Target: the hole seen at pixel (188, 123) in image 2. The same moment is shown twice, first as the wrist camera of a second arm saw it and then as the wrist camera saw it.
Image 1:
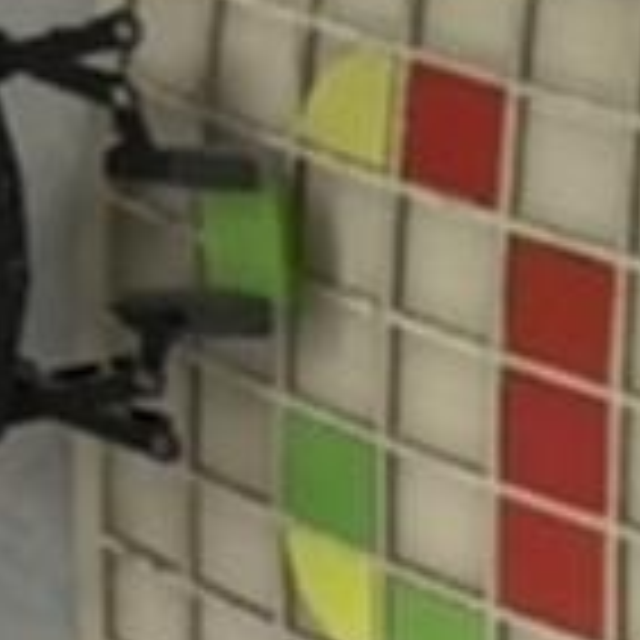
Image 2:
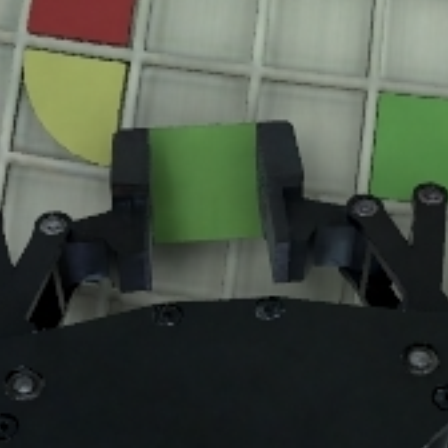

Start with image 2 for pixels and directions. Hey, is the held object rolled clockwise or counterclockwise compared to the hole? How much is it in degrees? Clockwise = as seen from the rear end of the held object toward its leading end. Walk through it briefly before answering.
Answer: Across its leading end, its midline runs from (146, 184) to (261, 178)
Matched to the hole, that would run from (146, 174) to (260, 188)
So it's rolled about 11° counterclockwise
Answer: 11° counterclockwise
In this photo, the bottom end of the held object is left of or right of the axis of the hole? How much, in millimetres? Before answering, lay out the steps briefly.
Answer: Leading end at (203, 181), hole at (188, 123)
Gap along the axis ≈ 12.6 mm
Pushed straight in, it lands at (203, 181)
Its miss has a component of 14.4 px right
Scale that way ≈ 4.18 px/mm
Offset = 14.4 / 4.18 = 3.4 mm
Answer: 3.4 mm right
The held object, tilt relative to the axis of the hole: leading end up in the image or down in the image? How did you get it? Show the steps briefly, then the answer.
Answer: Leading end at (203, 181)
10 mm back along its center line: (205, 186)
If it were straight, that would be at (204, 182)
The difference has a component of 4.3 px down in the image
At about 4.65 px/mm, that's 4.3 / 4.65 = 0.9 mm
Its rear end leans asin(0.9 / 10) = 5° that way, so its leading end points up in the image
Answer: Up
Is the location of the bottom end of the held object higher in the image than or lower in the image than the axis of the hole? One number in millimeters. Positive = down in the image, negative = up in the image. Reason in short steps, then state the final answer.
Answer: Leading end at (203, 181), hole at (188, 123)
Gap along the axis ≈ 12.6 mm
Pushed straight in, it lands at (203, 181)
Its miss has a component of 57.4 px down in the image
Scale that way ≈ 4.13 px/mm
Offset = 57.4 / 4.13 = 13.9 mm
Answer: +13.9
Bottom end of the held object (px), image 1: (253, 237)
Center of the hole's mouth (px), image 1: (337, 230)
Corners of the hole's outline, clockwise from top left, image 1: (295, 153), (387, 188), (380, 307), (288, 269)
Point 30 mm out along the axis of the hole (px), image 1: (245, 235)
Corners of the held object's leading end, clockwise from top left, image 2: (143, 128), (258, 121), (263, 233), (149, 240)
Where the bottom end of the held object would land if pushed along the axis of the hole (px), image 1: (290, 235)
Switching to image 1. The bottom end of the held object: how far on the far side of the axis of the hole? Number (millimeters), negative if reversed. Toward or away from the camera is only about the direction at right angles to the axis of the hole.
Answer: +14.3
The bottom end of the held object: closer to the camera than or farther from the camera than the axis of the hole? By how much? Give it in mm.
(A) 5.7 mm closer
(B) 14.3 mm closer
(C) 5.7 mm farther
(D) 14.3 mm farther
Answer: D
